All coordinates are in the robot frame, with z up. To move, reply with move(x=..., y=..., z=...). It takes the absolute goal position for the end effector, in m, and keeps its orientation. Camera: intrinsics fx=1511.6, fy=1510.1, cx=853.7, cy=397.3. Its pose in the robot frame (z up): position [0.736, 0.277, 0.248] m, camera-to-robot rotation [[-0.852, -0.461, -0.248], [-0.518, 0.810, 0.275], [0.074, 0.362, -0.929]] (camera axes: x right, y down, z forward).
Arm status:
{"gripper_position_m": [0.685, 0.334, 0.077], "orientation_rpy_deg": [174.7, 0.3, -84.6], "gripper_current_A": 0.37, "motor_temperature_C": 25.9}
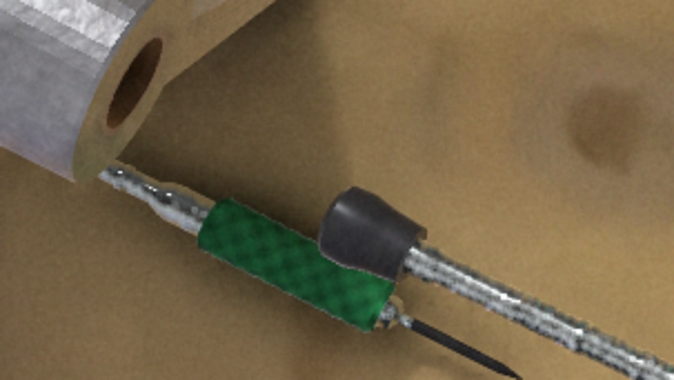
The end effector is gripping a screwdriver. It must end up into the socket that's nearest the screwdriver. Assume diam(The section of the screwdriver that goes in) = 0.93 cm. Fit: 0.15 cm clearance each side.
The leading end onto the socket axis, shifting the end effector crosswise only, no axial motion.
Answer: move(x=0.685, y=0.333, z=0.069)
